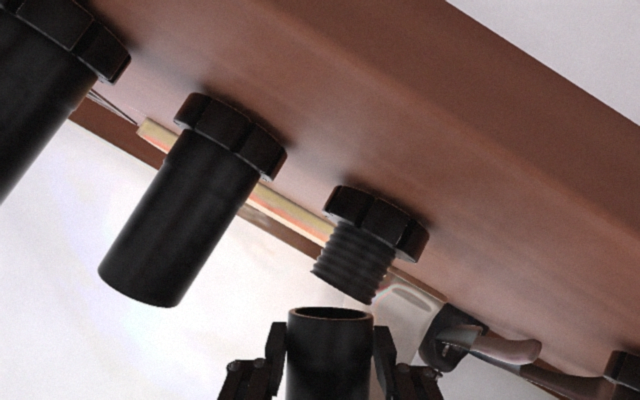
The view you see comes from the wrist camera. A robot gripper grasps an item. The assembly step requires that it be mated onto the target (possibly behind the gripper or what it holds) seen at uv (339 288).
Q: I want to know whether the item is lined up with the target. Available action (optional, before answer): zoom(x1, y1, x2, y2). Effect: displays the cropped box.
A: zoom(200, 190, 410, 400)
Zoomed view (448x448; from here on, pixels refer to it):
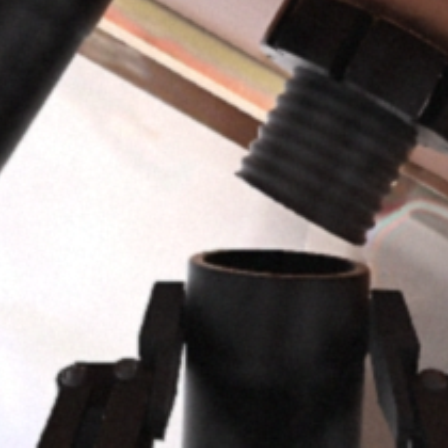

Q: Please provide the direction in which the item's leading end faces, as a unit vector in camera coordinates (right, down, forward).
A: [0.05, -0.98, 0.17]

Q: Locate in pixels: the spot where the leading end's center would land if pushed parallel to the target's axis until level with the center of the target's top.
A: [304, 213]

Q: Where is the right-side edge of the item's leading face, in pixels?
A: [370, 267]

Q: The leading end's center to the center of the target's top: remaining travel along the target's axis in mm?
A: 13 mm

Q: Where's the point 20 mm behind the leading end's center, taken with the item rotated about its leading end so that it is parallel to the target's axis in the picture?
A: [237, 338]

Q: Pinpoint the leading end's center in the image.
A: [279, 261]

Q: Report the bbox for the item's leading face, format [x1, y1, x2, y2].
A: [188, 248, 370, 278]

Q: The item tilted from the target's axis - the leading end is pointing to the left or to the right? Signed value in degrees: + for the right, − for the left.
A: -26.5

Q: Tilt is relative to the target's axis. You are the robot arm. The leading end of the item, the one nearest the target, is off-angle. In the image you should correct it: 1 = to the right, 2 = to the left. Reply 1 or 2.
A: 1

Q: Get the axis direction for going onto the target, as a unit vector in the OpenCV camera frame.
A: [0.49, -0.86, 0.14]

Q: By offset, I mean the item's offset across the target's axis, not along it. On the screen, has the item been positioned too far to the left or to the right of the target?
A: It has been positioned too far to the right.

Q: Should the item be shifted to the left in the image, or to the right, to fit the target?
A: It should be shifted to the left.

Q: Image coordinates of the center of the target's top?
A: [297, 209]

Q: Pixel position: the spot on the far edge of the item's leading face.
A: [283, 249]

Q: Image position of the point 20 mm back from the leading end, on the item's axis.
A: [275, 350]

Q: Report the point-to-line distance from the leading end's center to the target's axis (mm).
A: 2
